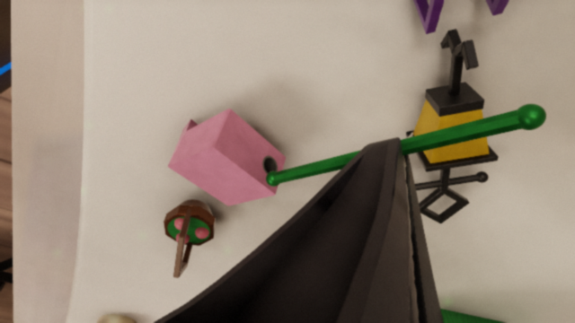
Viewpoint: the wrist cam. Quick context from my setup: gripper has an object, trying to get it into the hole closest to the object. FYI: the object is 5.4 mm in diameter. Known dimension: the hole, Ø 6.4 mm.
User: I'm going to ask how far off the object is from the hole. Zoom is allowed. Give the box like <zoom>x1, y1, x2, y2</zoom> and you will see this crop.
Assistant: <zoom>230, 130, 360, 260</zoom>
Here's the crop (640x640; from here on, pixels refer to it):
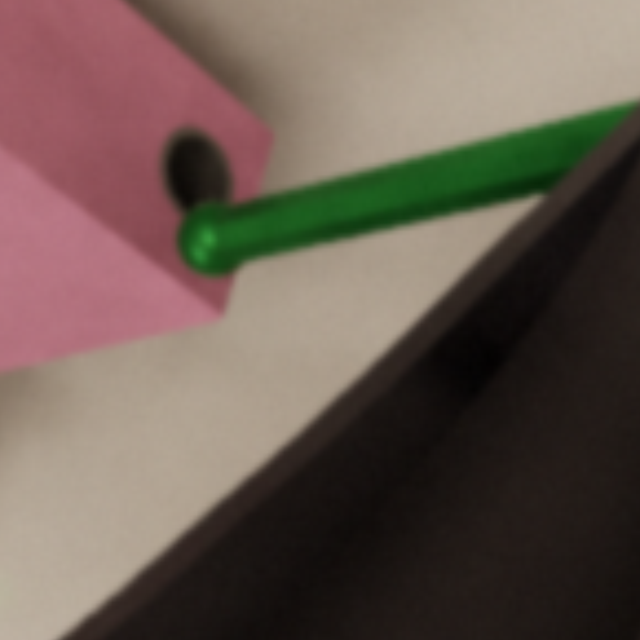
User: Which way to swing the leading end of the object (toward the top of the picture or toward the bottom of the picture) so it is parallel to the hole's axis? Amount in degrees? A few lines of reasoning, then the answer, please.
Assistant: Leading end at (187, 246)
30 mm back along its center line: (545, 159)
If it were straight, that would be at (542, 146)
The difference has a component of 13.3 px toward the bottom of the picture
At about 16.84 px/mm, that's 13.3 / 16.84 = 0.8 mm
Its back end leans asin(0.8 / 30) = 2° that way, so its leading end points toward the top of the picture
So: 2 deg down
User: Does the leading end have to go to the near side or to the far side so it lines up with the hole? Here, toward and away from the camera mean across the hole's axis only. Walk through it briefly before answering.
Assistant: Leading end at (187, 246), hole at (197, 176)
Gap along the axis ≈ 3.8 mm
Pushed straight in, it lands at (150, 256)
Its miss has a component of 67.7 px to the near side
Scale that way ≈ 9.24 px/mm
Offset = 67.7 / 9.24 = 7.3 mm
So: far side
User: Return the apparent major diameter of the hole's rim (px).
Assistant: 84
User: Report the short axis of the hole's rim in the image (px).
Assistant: 56
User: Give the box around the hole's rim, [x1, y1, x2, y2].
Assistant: [167, 135, 227, 217]
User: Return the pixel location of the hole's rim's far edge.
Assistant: (224, 169)
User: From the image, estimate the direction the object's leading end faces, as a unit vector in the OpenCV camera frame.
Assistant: [-0.75, 0.21, 0.63]
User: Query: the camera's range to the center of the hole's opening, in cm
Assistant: 12.3 cm
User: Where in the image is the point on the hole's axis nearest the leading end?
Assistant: (233, 165)
